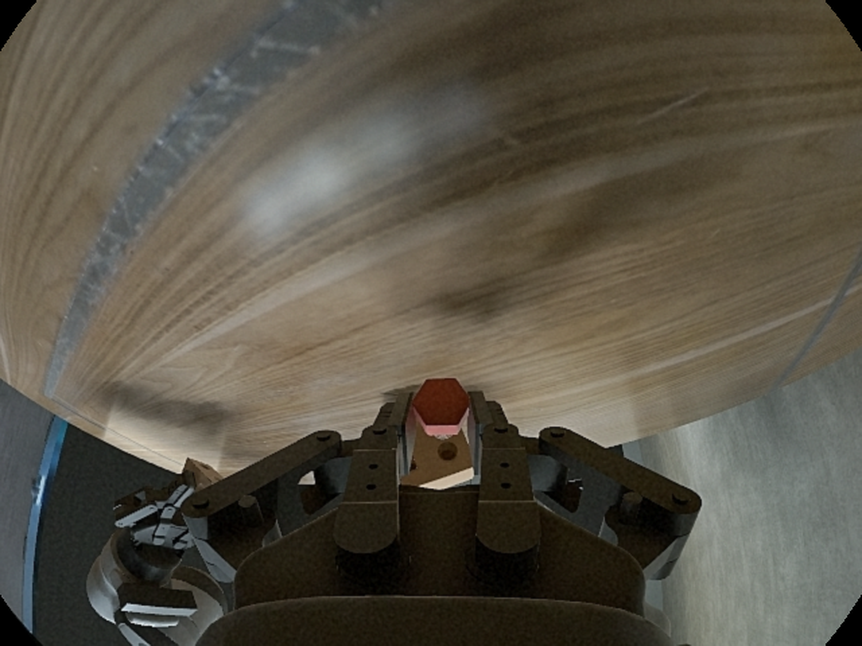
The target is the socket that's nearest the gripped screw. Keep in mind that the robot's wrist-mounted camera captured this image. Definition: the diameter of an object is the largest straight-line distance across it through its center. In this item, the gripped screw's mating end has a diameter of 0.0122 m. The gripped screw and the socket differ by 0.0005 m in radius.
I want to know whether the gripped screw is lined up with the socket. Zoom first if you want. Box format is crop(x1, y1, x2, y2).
crop(360, 340, 500, 480)
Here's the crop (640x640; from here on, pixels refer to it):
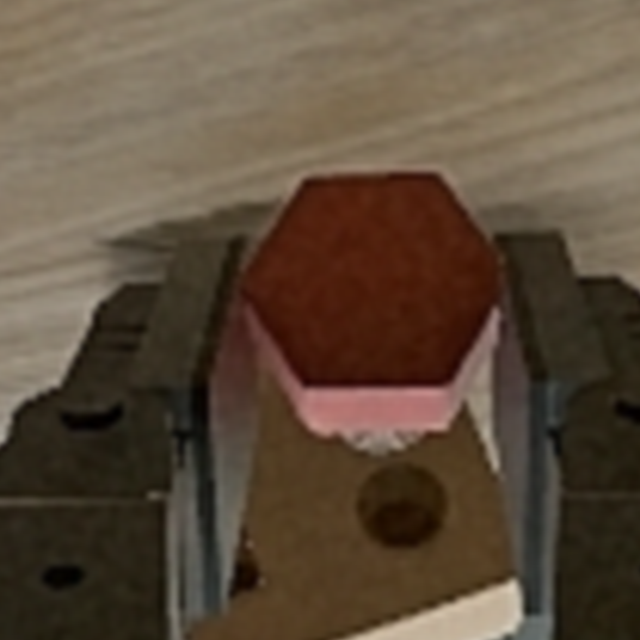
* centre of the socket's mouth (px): (402, 506)
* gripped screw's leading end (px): (381, 401)
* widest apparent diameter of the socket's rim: 92 px
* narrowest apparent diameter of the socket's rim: 86 px
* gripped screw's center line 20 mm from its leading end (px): (377, 334)
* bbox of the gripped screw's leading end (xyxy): [326, 350, 436, 453]
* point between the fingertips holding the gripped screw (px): (372, 351)
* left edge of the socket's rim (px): (355, 506)
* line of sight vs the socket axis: 16 deg
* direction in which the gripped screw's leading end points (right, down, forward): [0.05, 0.60, 0.80]
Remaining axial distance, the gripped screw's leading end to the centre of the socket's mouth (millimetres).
Hard to tell at this size: about 52 to 77 mm. A closer look would help.
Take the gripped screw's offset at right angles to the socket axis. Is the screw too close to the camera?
Yes.
